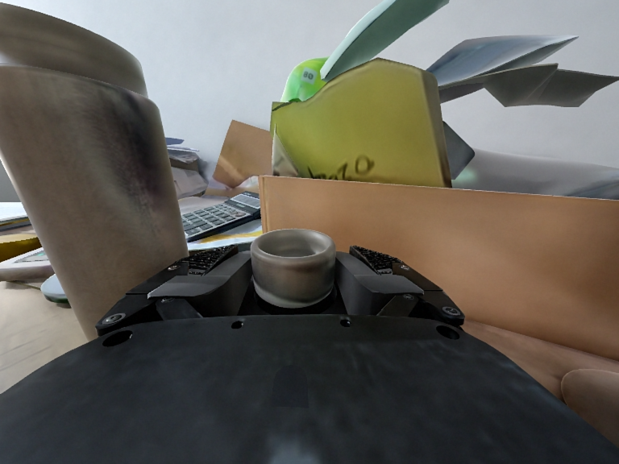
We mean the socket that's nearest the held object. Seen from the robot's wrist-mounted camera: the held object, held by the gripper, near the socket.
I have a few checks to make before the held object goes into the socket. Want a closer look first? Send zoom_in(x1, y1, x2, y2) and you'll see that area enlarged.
zoom_in(210, 240, 380, 410)
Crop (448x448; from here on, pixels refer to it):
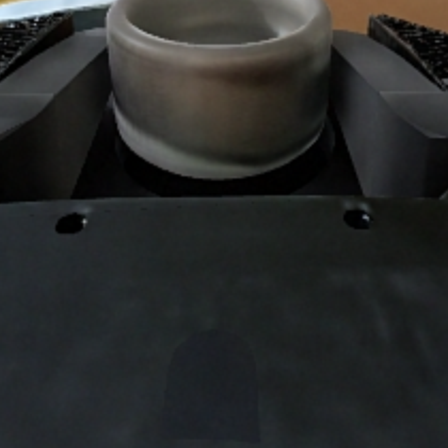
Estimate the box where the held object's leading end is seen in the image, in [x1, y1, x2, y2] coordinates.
[121, 64, 321, 183]
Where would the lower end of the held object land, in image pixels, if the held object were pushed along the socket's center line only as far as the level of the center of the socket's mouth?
(222, 117)
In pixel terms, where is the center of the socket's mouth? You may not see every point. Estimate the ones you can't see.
(226, 127)
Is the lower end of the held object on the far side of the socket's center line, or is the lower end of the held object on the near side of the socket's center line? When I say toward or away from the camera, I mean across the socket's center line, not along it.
far side
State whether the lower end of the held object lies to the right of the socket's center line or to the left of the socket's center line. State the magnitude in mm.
left, 1.0 mm
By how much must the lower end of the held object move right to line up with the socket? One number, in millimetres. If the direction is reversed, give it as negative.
1.0
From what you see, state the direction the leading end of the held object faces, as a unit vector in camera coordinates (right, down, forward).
[-0.02, 0.94, 0.33]
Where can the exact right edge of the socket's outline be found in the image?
(332, 123)
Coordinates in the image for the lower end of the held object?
(222, 113)
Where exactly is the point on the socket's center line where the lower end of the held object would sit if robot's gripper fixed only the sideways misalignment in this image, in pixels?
(226, 122)
